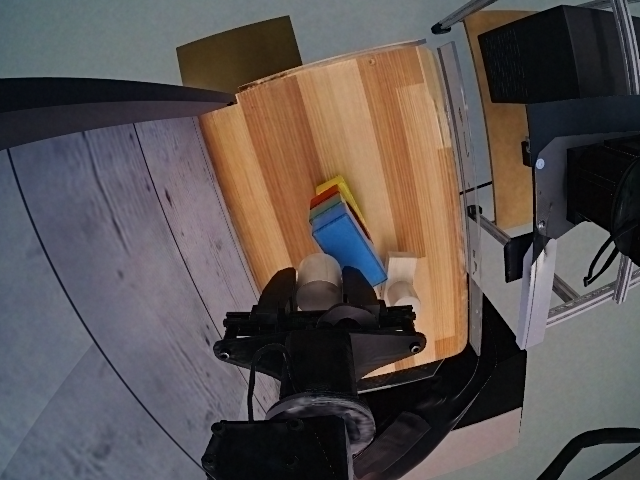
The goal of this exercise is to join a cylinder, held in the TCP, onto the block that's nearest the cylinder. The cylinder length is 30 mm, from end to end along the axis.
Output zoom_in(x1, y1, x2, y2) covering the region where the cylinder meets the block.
zoom_in(190, 70, 460, 340)
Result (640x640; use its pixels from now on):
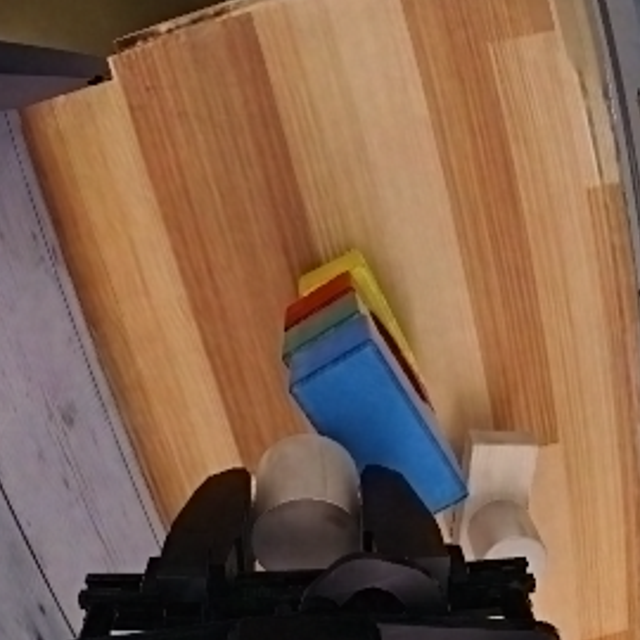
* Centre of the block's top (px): [382, 446]
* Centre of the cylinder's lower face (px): [306, 475]
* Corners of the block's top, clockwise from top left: [286, 389], [372, 338], [471, 497], [391, 540]
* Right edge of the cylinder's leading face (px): [356, 471]
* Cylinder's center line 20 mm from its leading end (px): [306, 518]
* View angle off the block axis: 26.6 deg
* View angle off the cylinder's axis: 34.4 deg
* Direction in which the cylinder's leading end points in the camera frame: [0.00, -0.48, 0.88]
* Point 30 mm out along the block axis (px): [392, 497]
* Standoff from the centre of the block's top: 10 mm
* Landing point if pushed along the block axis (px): [306, 459]
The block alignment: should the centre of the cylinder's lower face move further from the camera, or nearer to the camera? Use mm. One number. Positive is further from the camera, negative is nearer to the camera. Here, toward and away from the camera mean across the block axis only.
-2
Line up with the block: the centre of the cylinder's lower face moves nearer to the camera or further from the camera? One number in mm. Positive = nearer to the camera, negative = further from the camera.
2
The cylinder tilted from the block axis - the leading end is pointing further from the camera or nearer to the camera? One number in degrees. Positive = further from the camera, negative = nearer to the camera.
-6.1
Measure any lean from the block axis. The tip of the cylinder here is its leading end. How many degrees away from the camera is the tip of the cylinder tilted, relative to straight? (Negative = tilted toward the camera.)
-6.1°
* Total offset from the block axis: 23 mm
